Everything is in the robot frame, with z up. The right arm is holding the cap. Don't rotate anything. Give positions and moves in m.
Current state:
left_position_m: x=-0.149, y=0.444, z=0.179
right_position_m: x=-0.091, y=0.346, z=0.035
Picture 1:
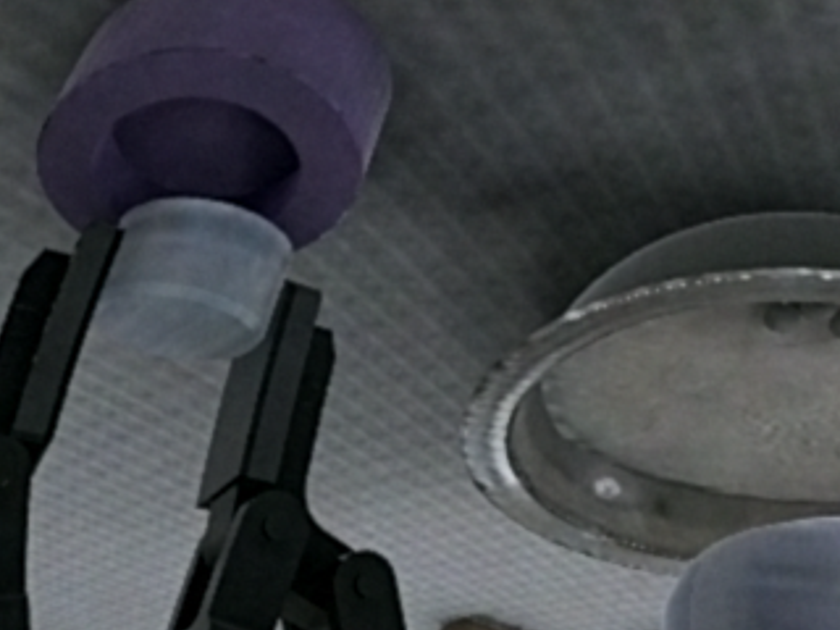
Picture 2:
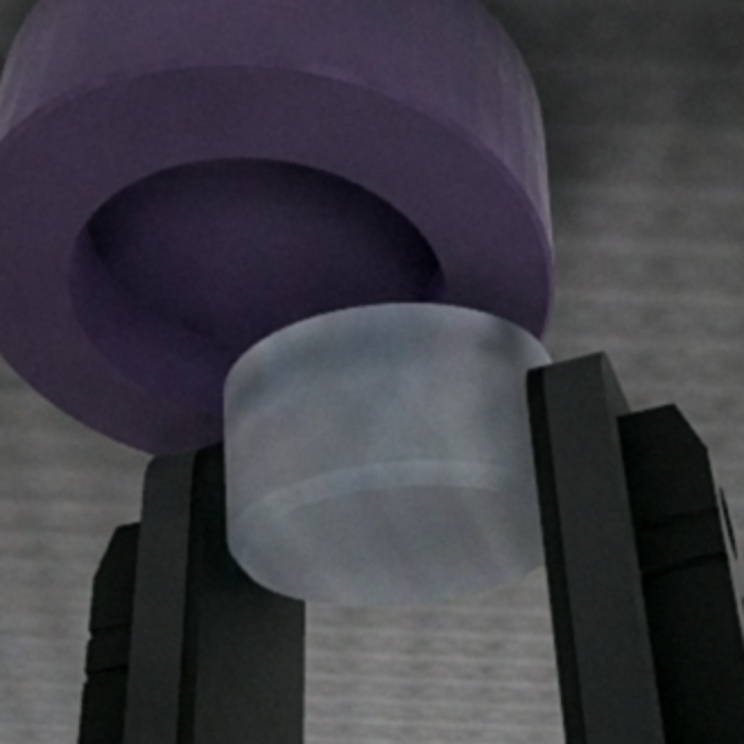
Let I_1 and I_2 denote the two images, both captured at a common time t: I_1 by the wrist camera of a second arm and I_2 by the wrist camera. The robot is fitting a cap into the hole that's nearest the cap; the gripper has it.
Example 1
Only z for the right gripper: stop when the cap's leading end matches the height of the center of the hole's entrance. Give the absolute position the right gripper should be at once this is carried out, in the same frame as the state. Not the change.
x=-0.091, y=0.346, z=0.032
